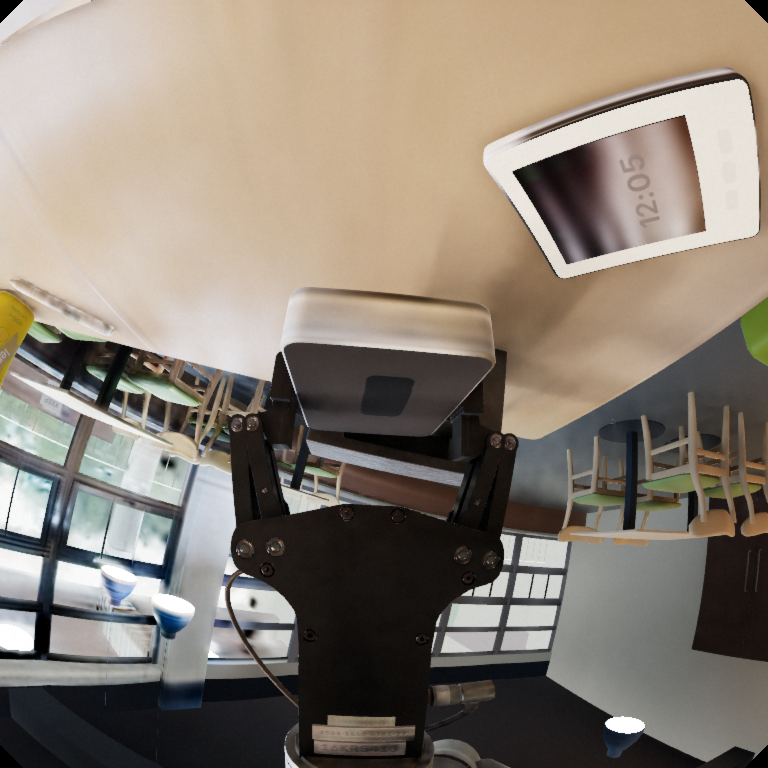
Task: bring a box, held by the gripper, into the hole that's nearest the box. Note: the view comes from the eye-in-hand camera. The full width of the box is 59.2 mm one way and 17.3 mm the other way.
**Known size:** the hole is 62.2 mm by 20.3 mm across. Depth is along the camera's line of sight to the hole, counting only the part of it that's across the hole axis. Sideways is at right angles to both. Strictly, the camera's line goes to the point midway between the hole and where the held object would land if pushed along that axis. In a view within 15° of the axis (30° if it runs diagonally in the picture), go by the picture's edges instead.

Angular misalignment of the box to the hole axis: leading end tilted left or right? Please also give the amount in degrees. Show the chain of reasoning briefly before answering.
Leading end at [370, 416]
50 mm back along its center line: [380, 376]
If it were straight, that would be at [383, 378]
The difference has a component of 3.8 px left
At about 2.81 px/mm, that's 3.8 / 2.81 = 1.4 mm
Its rear end leans asin(1.4 / 50) = 2° that way, so its leading end points right
Final answer: right, 2°
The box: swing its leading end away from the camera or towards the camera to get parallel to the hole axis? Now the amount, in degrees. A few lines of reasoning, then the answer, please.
If it were straight, the box would be seen about 17° from end-on
It's seen about 17° from end-on
Its rear end leans 17 - 17 = 0°
Final answer: 0°
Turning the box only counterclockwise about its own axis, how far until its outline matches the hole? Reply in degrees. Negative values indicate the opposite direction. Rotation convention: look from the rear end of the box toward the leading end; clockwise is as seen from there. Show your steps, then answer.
Across its leading end, its midline runs from [314, 412] to [425, 420]
Matched to the hole, that would run from [316, 404] to [424, 428]
So it's rolled about 9° counterclockwise
Final answer: -9
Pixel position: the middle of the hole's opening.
[407, 431]
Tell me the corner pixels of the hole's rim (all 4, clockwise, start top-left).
[350, 397], [469, 425], [463, 463], [341, 436]
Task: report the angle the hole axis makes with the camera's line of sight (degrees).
18°
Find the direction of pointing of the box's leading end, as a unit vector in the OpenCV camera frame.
[-0.11, 0.37, 0.92]
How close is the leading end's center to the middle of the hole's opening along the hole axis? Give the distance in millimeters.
2.7 mm
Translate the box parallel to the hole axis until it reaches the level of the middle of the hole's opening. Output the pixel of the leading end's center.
[369, 418]
